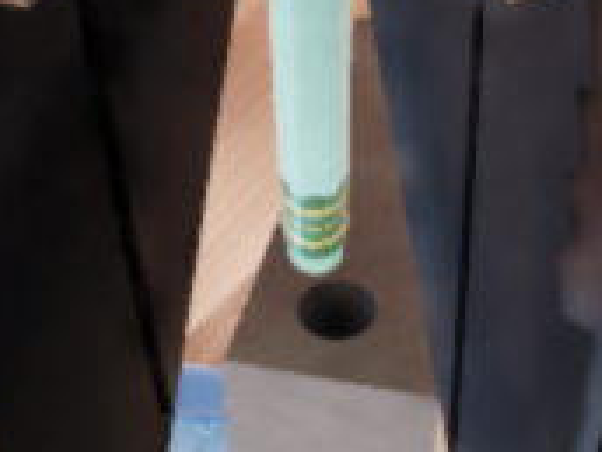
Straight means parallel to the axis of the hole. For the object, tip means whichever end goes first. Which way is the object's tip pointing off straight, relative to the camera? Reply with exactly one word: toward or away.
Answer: away
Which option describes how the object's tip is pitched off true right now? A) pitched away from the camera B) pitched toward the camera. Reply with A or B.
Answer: A
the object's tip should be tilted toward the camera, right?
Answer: yes
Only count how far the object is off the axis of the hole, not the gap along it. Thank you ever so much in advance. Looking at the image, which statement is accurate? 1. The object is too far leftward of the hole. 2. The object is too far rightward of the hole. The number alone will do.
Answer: 1
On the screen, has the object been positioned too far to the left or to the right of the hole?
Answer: It has been positioned too far to the left.
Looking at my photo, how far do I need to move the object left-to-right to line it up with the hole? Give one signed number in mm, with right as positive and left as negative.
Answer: +2 mm
